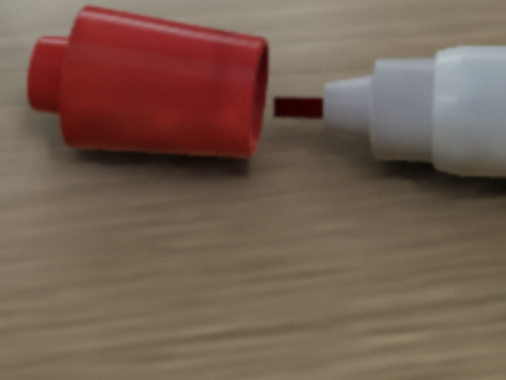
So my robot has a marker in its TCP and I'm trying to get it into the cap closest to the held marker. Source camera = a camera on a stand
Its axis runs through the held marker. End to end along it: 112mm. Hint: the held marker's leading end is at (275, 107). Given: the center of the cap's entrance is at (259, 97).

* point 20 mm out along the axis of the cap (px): (417, 115)
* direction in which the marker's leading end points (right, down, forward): [-0.99, -0.02, 0.14]
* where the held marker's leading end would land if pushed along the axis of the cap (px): (261, 105)
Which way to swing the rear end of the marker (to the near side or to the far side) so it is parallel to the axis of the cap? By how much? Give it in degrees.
far side, 3 degrees
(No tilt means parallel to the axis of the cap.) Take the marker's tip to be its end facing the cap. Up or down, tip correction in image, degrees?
Up 5°
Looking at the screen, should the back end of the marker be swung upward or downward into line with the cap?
downward
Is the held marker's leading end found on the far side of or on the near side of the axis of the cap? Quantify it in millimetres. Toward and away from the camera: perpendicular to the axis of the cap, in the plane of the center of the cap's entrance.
Can't tell exactly from this view: probably between 6.0 mm to the near side and 5.0 mm to the far side. A closer look or another angle would help.
